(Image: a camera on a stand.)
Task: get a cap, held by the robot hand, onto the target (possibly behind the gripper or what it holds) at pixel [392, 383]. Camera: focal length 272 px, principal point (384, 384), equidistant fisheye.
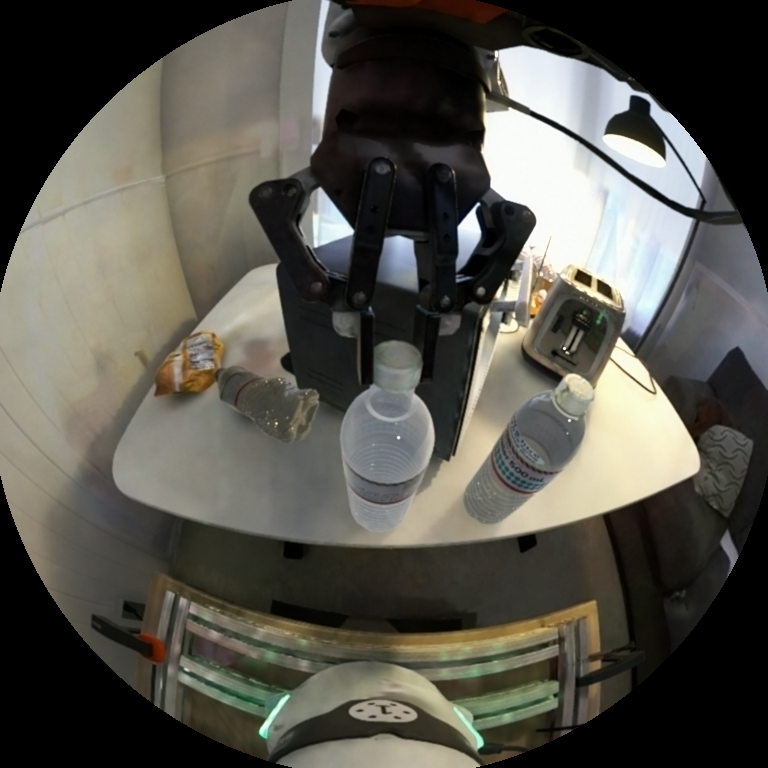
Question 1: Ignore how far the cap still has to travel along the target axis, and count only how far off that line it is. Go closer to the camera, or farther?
Closer.
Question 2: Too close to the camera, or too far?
Too far.
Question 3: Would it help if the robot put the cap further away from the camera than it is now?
No
